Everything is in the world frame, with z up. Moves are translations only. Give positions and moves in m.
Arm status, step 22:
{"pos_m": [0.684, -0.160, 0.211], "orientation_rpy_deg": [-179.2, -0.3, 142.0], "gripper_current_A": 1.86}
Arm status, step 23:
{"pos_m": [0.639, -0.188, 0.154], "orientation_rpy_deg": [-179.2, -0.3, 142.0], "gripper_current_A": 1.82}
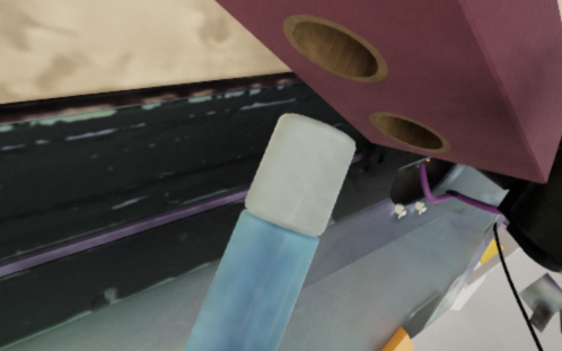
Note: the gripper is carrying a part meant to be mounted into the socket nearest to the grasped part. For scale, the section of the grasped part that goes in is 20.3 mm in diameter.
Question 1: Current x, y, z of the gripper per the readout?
[0.639, -0.188, 0.154]
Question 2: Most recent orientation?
[-179.2, -0.3, 142.0]
